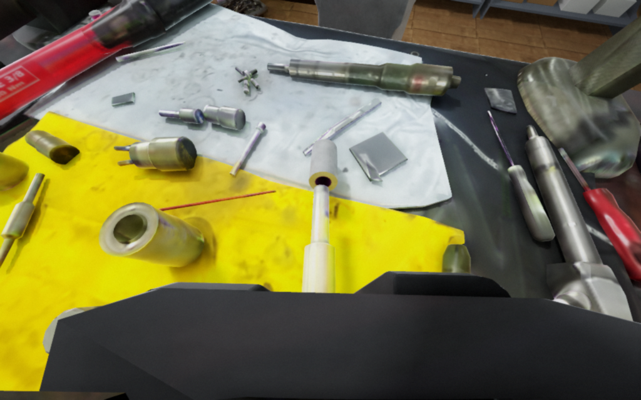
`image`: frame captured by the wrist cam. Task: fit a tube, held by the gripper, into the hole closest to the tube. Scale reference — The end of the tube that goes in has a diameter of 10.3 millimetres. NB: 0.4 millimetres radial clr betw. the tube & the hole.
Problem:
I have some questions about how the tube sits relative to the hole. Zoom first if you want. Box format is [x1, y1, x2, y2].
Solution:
[280, 140, 380, 240]
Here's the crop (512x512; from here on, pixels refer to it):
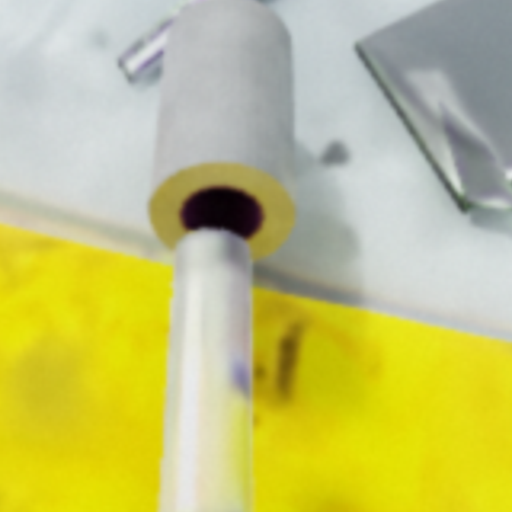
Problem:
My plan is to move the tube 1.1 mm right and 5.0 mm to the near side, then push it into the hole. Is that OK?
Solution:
No. That move goes the wrong way. Swing the tube's rear end 9° to the near side, pivoting on its leading end. Shift the tube 1.1 mm right and 5.0 mm to the far side. Then guide it straight in.
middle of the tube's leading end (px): (212, 247)
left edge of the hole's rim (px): (182, 214)
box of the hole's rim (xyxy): [183, 188, 260, 243]
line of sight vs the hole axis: 45°
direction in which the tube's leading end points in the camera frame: [0.02, -0.86, 0.51]
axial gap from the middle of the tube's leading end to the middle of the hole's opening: 10.7 mm
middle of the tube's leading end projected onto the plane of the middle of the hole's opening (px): (215, 190)
